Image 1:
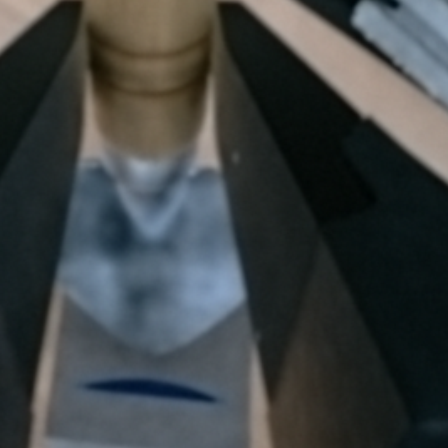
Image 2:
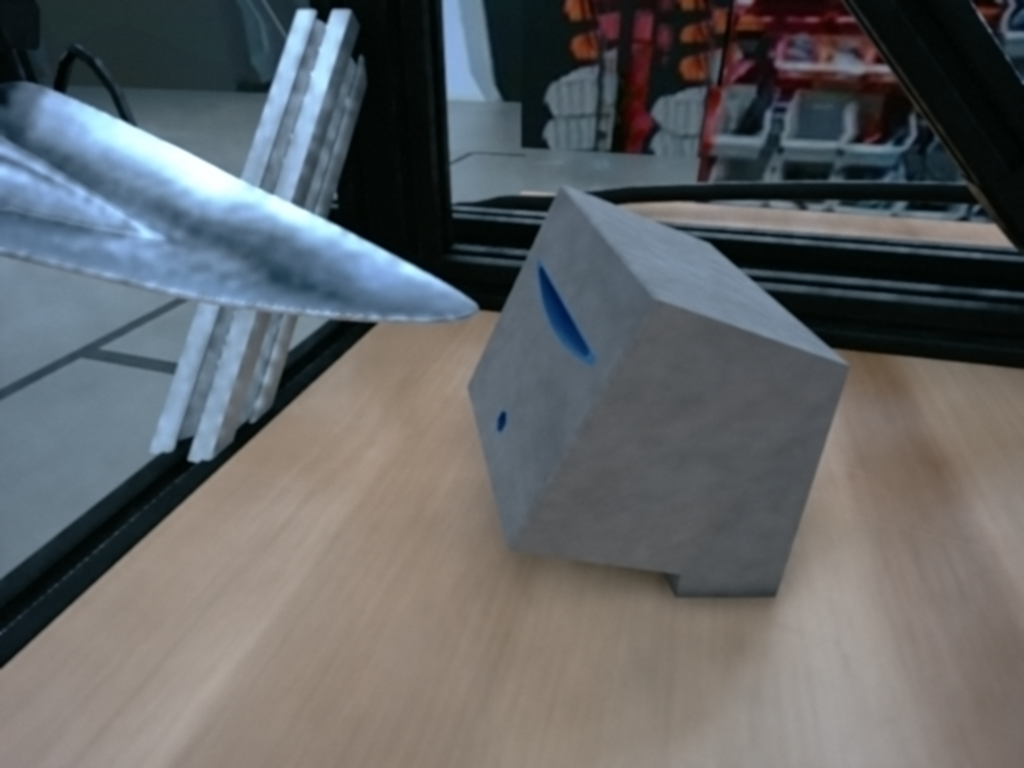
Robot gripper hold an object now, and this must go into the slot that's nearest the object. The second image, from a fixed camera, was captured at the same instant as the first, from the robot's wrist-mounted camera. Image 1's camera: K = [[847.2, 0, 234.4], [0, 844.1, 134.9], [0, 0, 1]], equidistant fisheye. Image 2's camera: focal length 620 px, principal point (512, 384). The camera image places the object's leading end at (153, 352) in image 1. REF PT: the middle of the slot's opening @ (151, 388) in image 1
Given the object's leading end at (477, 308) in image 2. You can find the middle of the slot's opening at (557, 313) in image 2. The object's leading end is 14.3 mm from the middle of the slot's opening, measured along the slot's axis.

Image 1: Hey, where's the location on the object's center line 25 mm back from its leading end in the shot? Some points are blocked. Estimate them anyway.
(152, 301)

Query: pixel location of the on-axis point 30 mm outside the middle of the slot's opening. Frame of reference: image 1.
(162, 335)

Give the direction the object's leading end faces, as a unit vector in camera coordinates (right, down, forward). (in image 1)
[-0.08, 0.64, 0.76]

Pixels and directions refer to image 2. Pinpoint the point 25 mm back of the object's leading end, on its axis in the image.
(329, 270)

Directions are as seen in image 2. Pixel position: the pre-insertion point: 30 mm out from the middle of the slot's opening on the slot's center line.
(393, 263)

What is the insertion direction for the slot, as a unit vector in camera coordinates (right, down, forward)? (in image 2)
[0.89, 0.23, 0.39]

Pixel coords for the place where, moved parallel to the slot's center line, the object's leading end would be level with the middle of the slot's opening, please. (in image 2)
(551, 330)

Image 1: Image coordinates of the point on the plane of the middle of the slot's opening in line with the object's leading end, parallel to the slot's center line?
(148, 376)

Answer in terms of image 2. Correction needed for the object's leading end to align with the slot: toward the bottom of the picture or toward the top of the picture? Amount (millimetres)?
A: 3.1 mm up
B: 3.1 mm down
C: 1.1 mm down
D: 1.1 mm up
A

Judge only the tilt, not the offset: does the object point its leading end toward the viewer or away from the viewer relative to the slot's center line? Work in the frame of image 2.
Away
